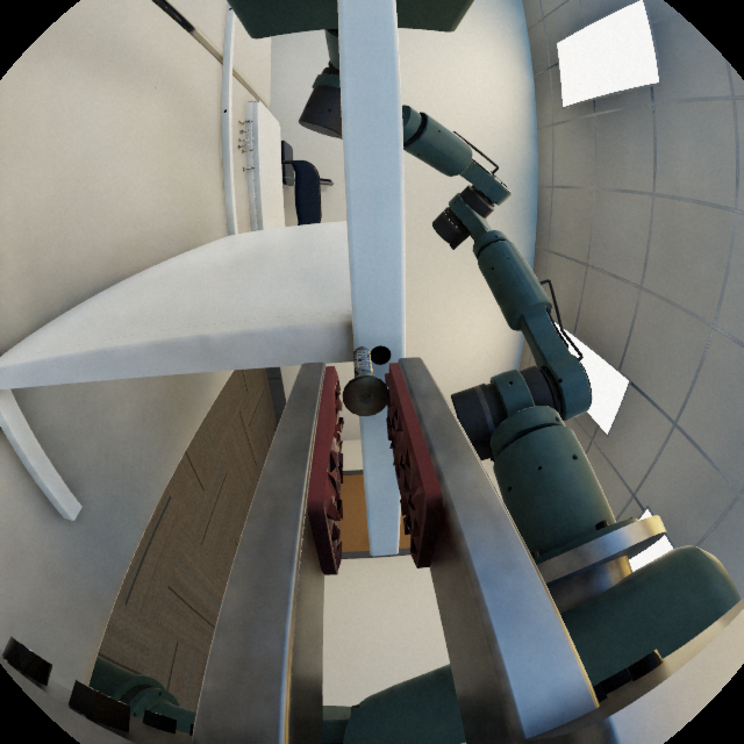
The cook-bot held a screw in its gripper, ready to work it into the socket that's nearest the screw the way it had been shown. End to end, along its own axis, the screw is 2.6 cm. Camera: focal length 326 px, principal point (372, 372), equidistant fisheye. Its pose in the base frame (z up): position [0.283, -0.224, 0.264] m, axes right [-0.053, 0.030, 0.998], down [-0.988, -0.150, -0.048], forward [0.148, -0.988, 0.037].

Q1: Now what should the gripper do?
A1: Tilt the screw's tail end 5° away from the viewer, pivoting on its leading end. Move the screw 5.4 mm to the right and 2.2 mm away from the viewer. Then slide it straight in.

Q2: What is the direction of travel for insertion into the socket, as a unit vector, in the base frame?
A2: [0.63, -0.78, 0.00]

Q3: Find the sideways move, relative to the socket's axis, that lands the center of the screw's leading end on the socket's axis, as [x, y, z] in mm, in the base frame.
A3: [-1.3, -1.1, 5.6]
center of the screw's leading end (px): (361, 353)
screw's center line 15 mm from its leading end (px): (363, 376)
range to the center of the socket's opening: 9.7 cm
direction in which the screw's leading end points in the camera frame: [-0.06, -0.42, 0.90]
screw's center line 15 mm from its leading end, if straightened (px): (363, 380)
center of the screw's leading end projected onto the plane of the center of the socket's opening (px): (361, 351)
